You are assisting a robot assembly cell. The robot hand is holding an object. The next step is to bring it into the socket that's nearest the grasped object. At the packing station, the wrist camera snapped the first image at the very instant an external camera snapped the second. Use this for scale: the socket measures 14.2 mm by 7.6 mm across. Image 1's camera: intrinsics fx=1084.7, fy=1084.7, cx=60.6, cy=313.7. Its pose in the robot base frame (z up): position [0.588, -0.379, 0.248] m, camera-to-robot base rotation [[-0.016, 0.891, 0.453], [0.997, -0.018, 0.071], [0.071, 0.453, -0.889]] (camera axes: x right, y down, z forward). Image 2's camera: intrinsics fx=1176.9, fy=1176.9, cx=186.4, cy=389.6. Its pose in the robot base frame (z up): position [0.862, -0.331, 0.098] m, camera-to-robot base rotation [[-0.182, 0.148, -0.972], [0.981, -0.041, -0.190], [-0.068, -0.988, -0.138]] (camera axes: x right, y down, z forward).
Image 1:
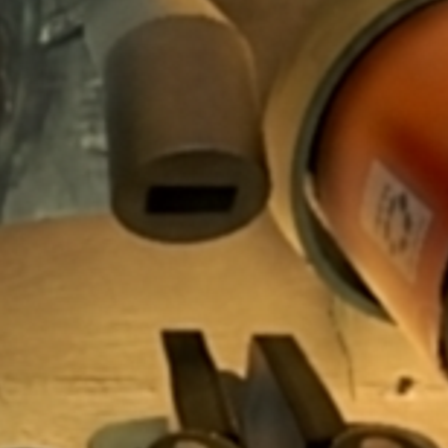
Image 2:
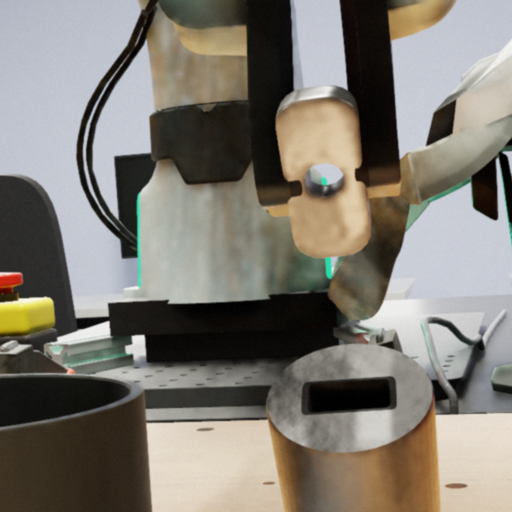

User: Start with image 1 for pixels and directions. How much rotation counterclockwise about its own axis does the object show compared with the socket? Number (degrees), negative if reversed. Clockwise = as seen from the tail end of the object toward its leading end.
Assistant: -1
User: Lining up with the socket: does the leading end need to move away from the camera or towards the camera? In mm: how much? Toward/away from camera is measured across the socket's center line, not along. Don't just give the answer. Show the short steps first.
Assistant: Image 1: leading end at (210, 375), socket at (190, 199)
Image 2: leading end at (335, 250), socket at (348, 395)
Let g be the gap along the axis, d the offset away from image 1's camera, and s the offset to the right in image 1
s ≈ 0.0 mm
In image 1 it looks 29.6 mm out along the axis: 0.81 g + 0.59 d = 29.6
In image 2 it looks 22.3 mm out along the axis: 0.76 g - 0.65 d + 0.08 s = 22.3
Solving: g = 33.2 mm, d = 4.5 mm
So: Towards, 4.5 mm
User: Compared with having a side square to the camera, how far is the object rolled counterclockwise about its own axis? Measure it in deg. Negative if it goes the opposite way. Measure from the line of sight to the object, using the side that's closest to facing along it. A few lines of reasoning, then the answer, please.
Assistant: Across its leading end, its midline runs from (181, 375) to (239, 376)
Square to the camera, that would run from (180, 378) to (240, 372)
So it's rolled about 13° clockwise
So: -13
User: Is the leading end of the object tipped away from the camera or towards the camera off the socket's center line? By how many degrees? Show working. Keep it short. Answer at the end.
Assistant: If it were straight, the object would be seen about 63° from end-on
It's seen about 57° from end-on
Its tail end leans 63 - 57 = 6° towards the camera, so its leading end points away from the camera
So: Away, 6°
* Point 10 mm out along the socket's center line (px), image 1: (195, 245)
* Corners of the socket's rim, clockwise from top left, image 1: (154, 186), (233, 186), (226, 212), (149, 212)
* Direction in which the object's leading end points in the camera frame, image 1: [-0.01, -0.80, 0.60]
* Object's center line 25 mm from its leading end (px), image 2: (313, 94)
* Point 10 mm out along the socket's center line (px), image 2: (343, 350)
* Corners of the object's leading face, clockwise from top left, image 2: (303, 246), (368, 239), (367, 255), (301, 261)
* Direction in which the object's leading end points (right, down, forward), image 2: [0.19, 0.82, 0.54]
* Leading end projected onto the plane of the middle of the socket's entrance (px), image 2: (354, 411)
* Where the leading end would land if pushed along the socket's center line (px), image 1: (192, 214)
